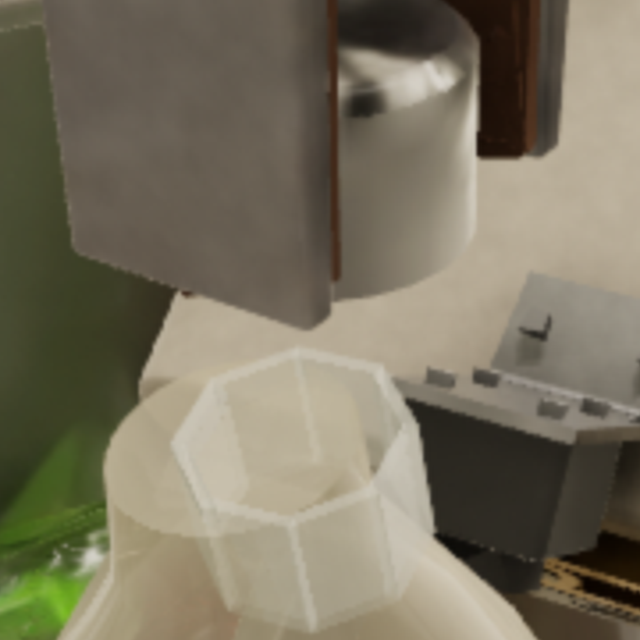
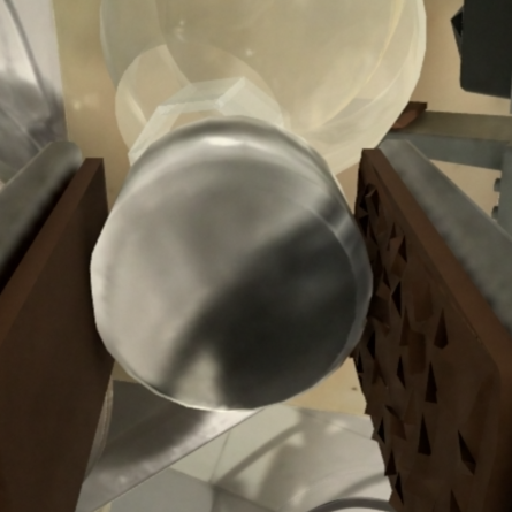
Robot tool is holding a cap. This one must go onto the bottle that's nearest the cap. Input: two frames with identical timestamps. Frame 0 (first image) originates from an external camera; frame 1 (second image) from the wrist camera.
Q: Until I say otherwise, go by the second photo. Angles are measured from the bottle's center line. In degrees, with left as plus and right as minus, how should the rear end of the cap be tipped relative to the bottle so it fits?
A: +14°
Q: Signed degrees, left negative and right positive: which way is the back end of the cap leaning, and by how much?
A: +14°
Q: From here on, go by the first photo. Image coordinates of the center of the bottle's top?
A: (293, 432)
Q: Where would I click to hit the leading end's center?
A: (317, 222)
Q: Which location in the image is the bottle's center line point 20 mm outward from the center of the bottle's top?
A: (262, 283)
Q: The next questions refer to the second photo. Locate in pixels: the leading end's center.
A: (231, 232)
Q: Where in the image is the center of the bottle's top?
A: (202, 177)
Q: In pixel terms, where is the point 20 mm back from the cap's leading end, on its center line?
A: (231, 307)
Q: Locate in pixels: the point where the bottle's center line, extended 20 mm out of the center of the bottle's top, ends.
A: (161, 226)
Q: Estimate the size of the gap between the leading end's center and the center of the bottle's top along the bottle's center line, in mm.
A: 20.0 mm
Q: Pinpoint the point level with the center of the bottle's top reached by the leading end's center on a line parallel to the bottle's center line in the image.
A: (262, 181)
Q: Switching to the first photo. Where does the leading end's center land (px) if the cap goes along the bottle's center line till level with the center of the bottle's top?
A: (345, 371)
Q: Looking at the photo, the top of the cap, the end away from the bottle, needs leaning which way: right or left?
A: left
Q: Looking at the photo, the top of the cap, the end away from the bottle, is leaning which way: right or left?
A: right
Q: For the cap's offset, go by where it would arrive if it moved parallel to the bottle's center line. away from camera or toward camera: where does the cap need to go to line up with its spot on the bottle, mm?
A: toward camera, 7.1 mm
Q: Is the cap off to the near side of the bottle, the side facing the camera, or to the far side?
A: far
